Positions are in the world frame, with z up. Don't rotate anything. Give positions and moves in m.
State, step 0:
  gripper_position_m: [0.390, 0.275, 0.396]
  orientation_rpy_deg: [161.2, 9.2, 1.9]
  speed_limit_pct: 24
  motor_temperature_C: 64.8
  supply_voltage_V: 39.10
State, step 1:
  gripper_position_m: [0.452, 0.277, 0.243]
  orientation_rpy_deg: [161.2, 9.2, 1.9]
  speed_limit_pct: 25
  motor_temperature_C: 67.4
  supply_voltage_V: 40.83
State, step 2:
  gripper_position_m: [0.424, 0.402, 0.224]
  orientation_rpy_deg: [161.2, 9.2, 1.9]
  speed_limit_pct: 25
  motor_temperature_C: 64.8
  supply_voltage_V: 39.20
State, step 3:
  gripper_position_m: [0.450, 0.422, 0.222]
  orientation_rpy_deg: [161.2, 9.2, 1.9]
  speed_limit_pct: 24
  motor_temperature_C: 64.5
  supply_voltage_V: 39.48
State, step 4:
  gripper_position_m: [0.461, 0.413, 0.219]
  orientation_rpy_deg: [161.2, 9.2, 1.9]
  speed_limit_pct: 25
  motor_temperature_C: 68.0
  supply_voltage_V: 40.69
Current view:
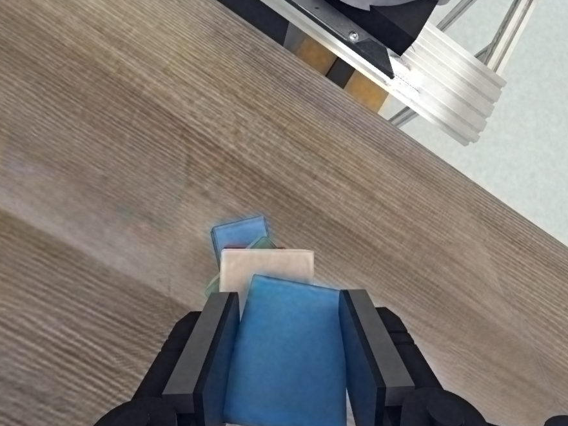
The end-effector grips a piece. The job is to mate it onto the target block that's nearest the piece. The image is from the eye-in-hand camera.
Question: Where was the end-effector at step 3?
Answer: [0.450, 0.422, 0.222]
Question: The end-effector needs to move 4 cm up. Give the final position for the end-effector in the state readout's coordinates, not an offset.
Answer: [0.461, 0.413, 0.259]
